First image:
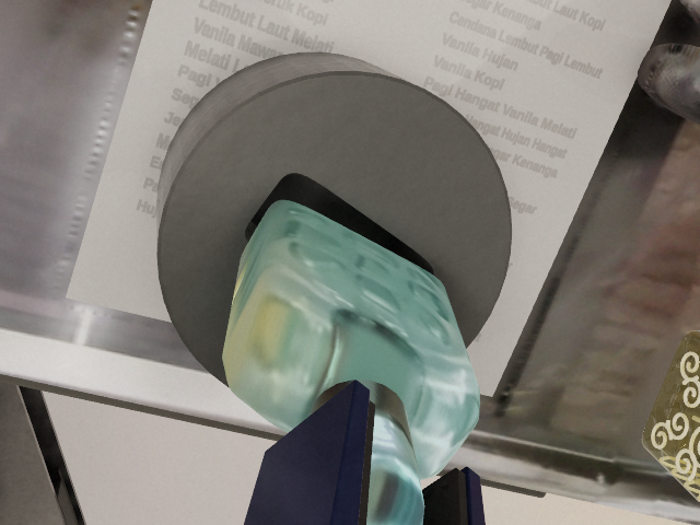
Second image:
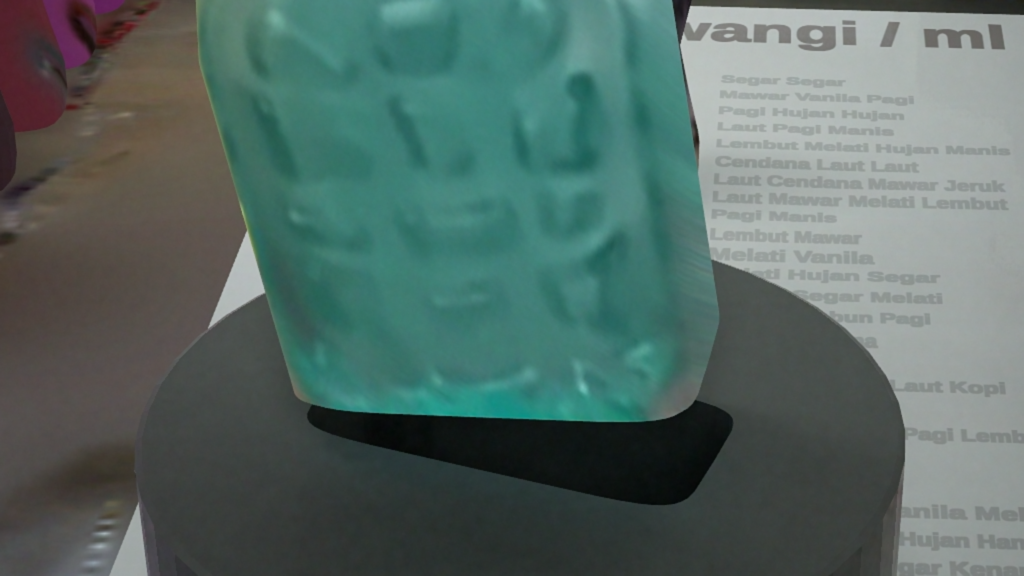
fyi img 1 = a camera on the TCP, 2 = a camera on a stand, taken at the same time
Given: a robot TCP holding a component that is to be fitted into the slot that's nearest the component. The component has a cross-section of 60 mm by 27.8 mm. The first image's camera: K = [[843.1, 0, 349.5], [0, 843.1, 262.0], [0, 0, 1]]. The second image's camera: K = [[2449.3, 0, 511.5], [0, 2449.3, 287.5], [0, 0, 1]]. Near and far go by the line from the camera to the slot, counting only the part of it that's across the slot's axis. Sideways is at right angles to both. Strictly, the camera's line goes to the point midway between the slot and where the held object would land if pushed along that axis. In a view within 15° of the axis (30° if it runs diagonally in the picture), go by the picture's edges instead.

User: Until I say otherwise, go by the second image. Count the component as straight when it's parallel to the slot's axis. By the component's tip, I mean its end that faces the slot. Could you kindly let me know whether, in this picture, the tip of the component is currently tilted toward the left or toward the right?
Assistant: The tip is tilted toward the right.
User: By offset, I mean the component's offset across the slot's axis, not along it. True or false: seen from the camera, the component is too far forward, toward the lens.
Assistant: True
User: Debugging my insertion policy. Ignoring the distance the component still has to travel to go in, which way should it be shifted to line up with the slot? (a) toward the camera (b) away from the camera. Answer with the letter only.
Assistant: b
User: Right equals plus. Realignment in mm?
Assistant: 1 mm
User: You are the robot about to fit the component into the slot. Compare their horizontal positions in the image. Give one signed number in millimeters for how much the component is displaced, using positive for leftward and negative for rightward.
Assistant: +1 mm
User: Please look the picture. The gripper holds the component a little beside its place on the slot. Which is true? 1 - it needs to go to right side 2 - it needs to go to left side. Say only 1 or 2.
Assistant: 1
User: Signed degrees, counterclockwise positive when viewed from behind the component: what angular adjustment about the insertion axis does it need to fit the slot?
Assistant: -8
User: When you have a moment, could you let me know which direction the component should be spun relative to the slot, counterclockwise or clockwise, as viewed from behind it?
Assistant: Clockwise
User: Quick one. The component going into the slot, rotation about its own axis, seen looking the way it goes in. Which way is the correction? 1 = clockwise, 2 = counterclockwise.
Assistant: 1
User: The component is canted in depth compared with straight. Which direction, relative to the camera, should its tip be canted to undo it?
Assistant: Toward the camera
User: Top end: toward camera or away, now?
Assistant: toward
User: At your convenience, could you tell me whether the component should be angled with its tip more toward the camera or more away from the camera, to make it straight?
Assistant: Toward
